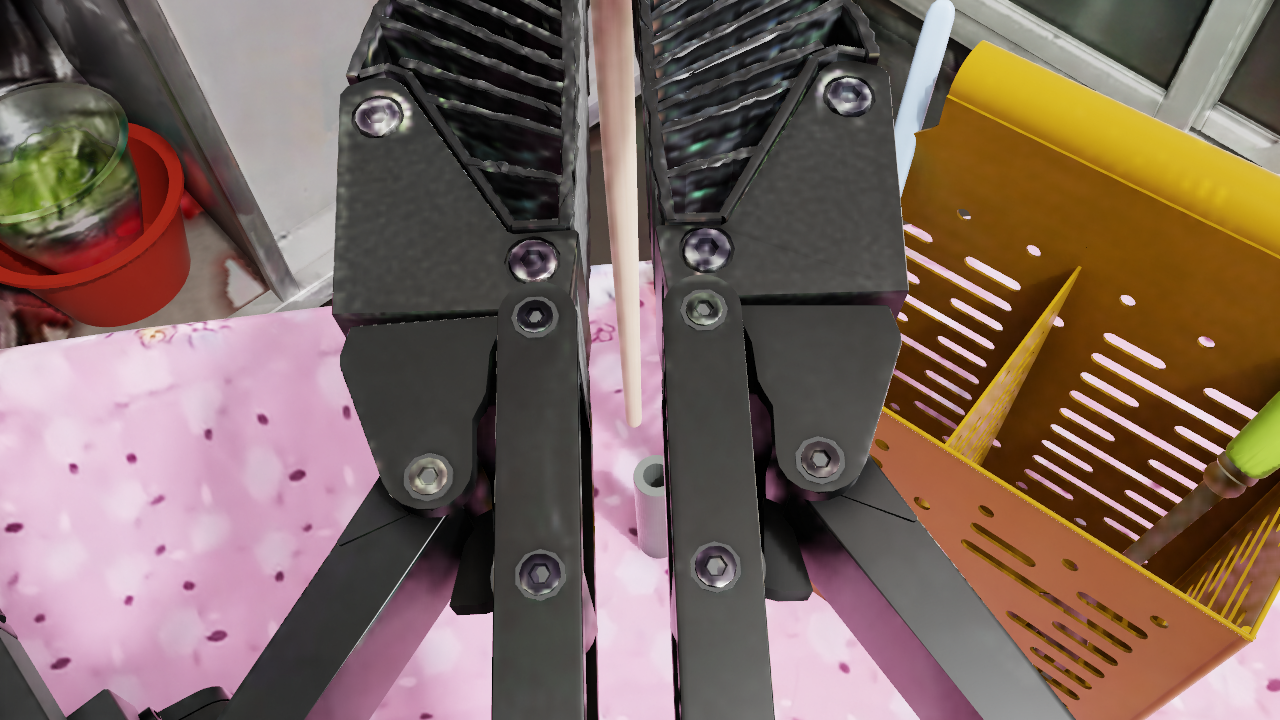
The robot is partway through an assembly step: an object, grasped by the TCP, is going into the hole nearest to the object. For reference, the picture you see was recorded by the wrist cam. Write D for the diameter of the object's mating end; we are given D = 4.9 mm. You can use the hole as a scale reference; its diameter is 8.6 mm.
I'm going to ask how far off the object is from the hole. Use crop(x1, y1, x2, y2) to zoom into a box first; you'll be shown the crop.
crop(570, 350, 770, 550)
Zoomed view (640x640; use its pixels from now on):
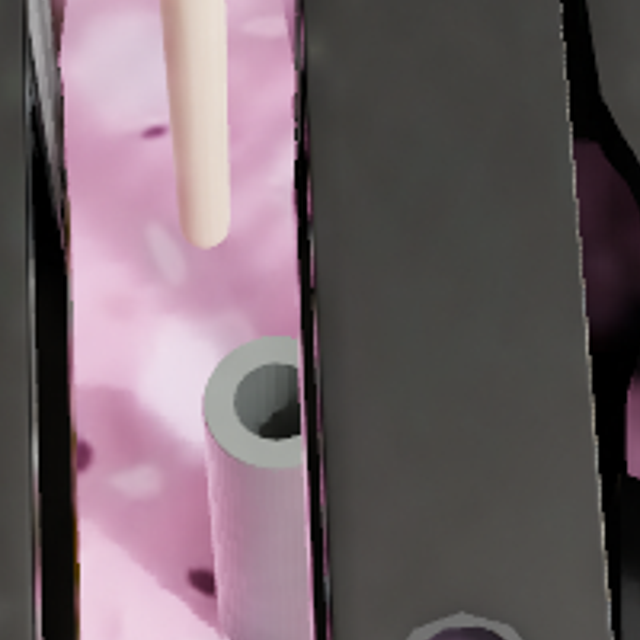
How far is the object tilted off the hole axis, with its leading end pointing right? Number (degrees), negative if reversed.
-1
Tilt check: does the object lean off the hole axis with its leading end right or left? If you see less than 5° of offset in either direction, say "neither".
neither
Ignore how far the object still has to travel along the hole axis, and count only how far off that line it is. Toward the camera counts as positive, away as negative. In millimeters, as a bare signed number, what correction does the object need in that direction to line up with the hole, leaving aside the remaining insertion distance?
-2.0
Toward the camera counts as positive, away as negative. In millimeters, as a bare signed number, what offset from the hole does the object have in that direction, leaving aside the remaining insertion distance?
2.0
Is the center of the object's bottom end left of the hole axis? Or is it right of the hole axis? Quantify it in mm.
left, 6.0 mm
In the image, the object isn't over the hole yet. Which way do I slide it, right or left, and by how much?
Right, 6.0 mm
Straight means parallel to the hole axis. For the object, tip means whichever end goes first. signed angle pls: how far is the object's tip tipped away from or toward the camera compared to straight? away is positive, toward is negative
+6°
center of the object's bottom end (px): (204, 230)
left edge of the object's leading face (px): (180, 231)
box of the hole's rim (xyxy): [233, 362, 320, 440]
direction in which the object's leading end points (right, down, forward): [0.02, 0.45, 0.89]
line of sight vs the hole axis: 27°
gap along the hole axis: 38.7 mm
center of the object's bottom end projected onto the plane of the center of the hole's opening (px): (218, 422)
